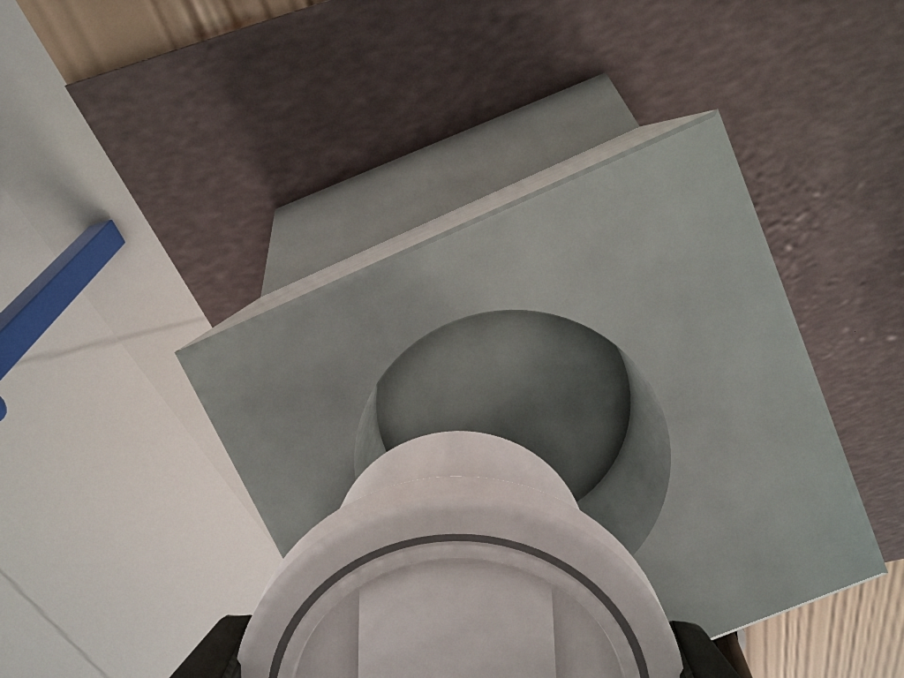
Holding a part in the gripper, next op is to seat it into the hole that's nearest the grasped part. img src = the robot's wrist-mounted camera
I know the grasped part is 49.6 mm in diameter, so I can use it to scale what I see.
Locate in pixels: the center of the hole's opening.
(511, 465)

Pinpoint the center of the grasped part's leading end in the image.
(459, 550)

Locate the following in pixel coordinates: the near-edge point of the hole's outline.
(503, 309)

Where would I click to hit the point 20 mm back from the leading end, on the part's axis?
(459, 621)

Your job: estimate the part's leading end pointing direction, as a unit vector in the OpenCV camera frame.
[0.01, -0.21, 0.98]

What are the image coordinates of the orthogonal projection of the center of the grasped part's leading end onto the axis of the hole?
(517, 505)

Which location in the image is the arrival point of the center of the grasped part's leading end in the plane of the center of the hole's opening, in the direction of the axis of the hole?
(460, 506)

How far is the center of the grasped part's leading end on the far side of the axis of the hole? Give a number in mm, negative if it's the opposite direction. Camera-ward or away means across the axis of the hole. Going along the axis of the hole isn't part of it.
+7.1

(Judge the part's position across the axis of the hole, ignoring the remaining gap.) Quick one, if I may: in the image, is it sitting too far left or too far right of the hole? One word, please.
left

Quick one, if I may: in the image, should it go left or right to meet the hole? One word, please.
right

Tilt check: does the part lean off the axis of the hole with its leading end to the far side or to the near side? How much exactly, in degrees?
0°
